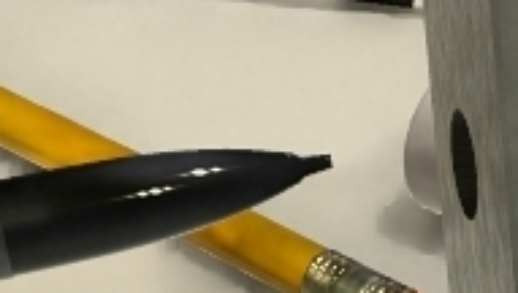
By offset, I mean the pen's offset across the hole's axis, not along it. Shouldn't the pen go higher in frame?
No

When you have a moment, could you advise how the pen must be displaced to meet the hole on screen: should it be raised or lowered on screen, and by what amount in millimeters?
Lowered, 1.8 mm

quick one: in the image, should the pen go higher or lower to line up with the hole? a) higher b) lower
b

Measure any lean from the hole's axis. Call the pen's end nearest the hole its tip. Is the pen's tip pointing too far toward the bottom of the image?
No

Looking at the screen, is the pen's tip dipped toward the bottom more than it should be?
No
